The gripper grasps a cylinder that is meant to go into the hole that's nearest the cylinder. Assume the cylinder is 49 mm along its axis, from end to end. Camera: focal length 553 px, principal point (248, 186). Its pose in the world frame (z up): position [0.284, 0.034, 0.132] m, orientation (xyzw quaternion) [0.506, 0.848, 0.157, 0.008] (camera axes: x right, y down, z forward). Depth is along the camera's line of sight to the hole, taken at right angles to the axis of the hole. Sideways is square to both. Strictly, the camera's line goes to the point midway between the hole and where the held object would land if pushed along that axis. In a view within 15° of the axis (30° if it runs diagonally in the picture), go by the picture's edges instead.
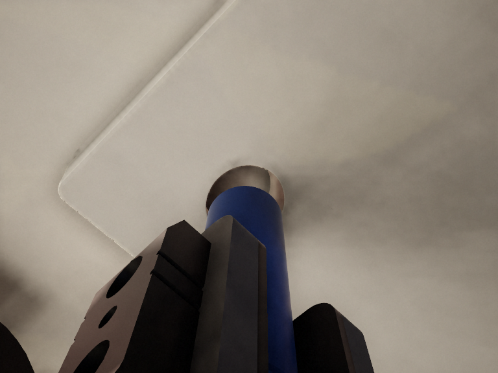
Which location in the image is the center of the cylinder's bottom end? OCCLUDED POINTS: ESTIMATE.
(244, 219)
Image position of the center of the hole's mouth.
(245, 203)
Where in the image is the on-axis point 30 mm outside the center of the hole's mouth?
(271, 260)
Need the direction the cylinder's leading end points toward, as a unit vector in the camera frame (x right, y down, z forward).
[0.00, -0.43, 0.90]
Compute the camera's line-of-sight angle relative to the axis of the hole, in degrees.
20
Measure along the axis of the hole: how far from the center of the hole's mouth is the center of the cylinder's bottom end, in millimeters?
4.7 mm
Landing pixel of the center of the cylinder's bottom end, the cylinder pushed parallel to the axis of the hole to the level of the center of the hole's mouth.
(241, 212)
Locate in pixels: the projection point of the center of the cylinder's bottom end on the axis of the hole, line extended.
(248, 210)
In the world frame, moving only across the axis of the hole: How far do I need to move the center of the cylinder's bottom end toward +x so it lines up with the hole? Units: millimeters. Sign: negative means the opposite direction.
-2.0
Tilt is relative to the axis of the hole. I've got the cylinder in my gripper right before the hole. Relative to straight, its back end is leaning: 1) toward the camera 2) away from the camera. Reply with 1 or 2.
2
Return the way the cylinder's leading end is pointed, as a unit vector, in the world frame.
[-0.21, 0.05, -0.98]
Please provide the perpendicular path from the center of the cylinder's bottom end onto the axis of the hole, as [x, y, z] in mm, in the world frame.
[-2.0, -0.2, 0.0]
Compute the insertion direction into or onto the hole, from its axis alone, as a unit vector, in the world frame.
[0.00, 0.00, -1.00]
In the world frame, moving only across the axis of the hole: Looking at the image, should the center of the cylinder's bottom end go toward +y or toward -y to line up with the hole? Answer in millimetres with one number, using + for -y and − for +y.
0.2
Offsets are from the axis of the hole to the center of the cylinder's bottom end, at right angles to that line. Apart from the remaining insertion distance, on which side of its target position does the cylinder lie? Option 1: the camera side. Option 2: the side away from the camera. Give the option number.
2
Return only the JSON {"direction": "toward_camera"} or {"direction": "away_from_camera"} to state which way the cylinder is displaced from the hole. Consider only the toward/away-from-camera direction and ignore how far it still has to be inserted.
{"direction": "away_from_camera"}
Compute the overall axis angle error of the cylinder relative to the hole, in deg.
13
